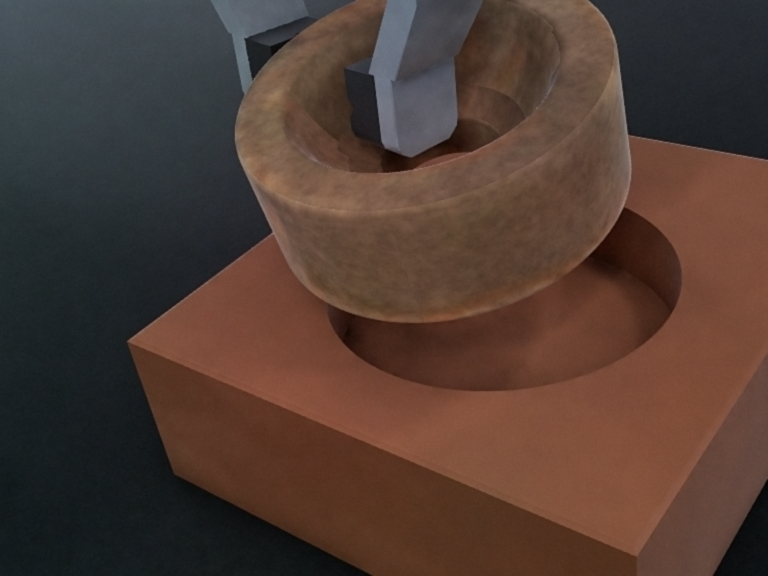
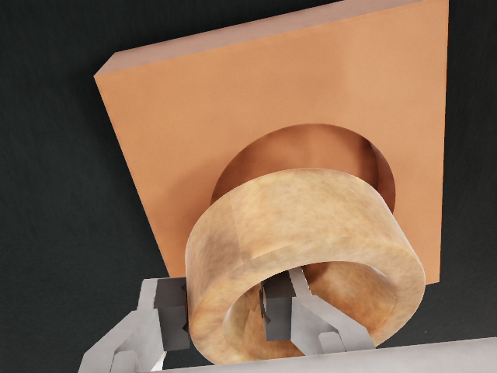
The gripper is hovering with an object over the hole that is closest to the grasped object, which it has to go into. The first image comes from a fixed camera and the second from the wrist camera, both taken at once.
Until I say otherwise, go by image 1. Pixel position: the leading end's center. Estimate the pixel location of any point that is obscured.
(450, 192)
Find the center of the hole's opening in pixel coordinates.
(499, 275)
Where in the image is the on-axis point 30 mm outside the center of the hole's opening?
(488, 157)
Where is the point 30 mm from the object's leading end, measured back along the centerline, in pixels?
(418, 81)
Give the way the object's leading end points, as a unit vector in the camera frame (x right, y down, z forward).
[0.26, 0.68, 0.69]
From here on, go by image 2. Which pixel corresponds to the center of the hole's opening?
(303, 213)
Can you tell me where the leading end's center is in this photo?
(288, 246)
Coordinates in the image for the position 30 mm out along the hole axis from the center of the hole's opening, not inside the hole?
(322, 257)
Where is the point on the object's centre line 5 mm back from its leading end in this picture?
(291, 257)
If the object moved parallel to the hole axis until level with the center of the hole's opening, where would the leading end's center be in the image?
(279, 219)
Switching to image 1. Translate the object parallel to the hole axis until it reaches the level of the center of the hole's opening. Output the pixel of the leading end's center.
(459, 265)
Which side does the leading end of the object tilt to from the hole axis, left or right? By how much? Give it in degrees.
right, 7°
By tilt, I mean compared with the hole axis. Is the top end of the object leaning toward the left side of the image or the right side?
Left side
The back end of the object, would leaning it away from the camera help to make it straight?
Yes
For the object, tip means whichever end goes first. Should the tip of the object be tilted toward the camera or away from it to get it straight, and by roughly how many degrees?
Toward the camera, 11°
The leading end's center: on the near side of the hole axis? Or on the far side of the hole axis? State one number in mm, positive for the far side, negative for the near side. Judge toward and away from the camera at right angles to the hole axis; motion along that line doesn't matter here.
5.8
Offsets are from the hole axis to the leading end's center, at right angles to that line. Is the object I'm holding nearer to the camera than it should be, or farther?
It's farther than it should be.
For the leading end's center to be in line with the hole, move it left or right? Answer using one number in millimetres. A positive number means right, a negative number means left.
8.8
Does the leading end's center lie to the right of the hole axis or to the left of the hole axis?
left
